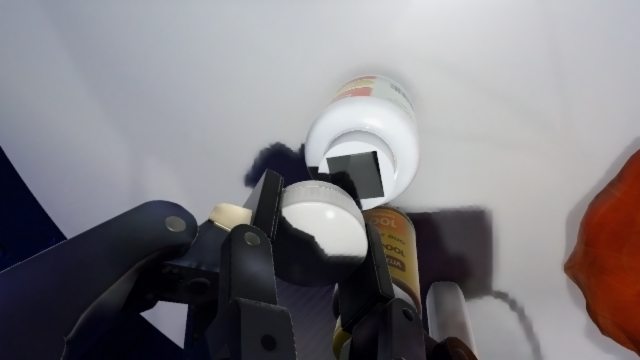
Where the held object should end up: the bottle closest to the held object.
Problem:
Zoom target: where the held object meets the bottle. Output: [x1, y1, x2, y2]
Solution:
[240, 50, 480, 290]
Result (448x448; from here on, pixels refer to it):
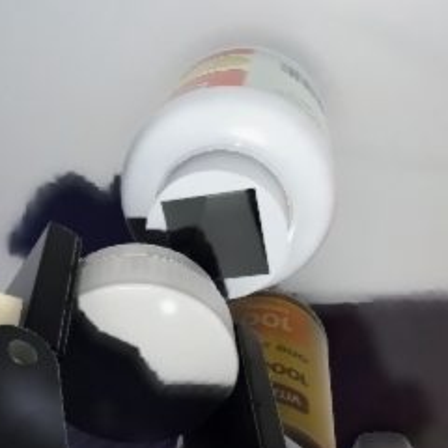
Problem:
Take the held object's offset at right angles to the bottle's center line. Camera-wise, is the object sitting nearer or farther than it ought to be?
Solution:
farther
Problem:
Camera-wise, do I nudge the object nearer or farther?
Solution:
nearer
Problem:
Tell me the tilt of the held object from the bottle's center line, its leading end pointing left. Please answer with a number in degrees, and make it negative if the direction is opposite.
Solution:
11.7
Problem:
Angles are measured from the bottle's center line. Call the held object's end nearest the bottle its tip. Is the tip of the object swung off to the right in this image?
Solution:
No.
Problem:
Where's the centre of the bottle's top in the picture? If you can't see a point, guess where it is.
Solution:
[215, 238]
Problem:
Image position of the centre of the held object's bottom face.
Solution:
[136, 317]
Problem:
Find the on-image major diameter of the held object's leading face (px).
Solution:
171
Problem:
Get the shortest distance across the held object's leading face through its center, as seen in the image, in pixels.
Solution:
138
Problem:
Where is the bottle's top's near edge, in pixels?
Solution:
[238, 173]
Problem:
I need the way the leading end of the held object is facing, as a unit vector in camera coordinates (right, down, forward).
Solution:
[0.00, -0.50, 0.87]
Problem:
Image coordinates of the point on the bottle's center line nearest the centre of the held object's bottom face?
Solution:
[206, 275]
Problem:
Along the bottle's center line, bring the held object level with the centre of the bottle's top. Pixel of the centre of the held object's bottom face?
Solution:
[152, 277]
